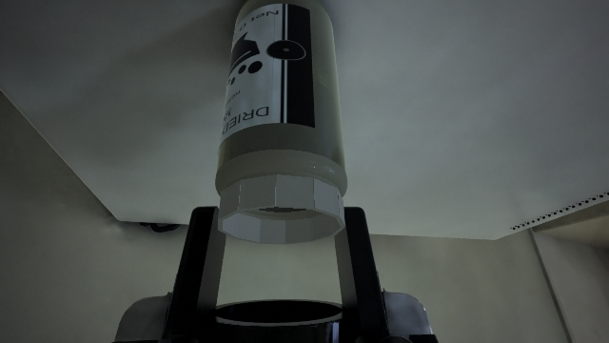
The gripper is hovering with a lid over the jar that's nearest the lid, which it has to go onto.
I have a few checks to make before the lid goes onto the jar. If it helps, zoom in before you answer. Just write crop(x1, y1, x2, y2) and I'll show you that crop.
crop(130, 63, 410, 343)
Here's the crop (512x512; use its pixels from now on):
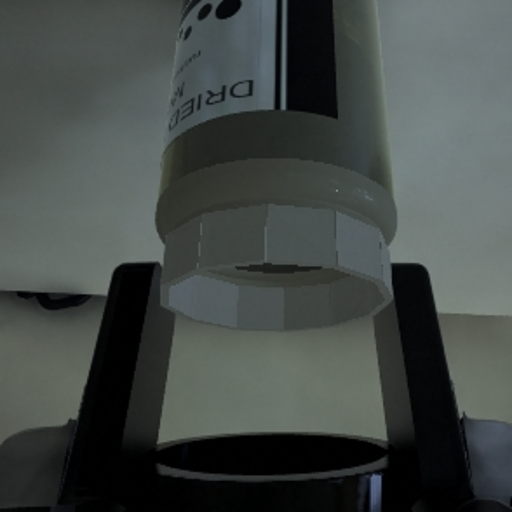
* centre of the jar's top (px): (276, 302)
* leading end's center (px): (272, 450)
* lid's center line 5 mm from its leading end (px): (271, 484)
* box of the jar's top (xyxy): [159, 260, 392, 331]
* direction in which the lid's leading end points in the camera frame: [0.00, -0.96, 0.26]
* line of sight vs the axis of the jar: 73°
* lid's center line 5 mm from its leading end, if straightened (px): (271, 485)
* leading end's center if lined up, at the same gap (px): (274, 446)
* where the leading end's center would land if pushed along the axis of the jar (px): (274, 316)
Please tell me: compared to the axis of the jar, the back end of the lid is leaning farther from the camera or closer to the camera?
farther
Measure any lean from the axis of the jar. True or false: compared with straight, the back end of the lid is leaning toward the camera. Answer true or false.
false
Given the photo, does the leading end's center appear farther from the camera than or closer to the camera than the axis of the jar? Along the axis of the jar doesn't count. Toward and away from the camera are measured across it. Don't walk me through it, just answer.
farther
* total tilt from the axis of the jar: 12°
